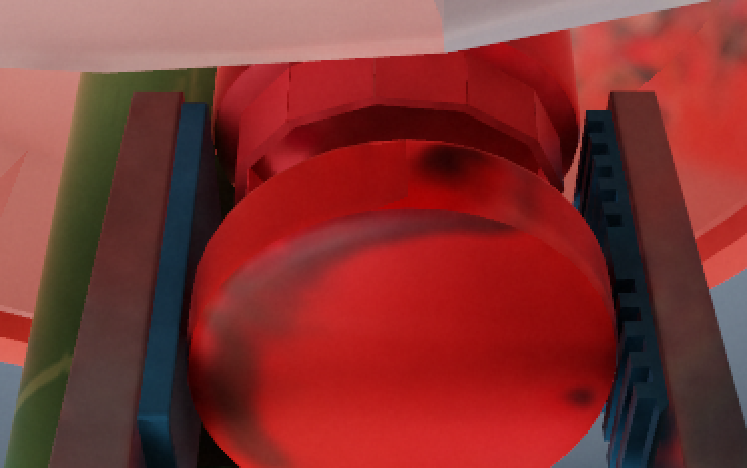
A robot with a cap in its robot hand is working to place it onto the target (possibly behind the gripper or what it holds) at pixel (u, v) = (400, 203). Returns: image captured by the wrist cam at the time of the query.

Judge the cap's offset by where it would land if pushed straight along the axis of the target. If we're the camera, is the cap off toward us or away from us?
toward us
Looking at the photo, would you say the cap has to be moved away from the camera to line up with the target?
Yes
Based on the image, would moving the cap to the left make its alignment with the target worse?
No
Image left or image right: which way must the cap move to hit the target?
Image left
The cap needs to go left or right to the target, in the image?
Left
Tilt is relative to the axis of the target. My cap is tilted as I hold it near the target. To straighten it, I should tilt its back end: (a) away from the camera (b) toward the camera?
a
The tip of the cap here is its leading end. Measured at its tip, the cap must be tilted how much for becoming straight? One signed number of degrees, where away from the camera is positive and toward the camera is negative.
-16°
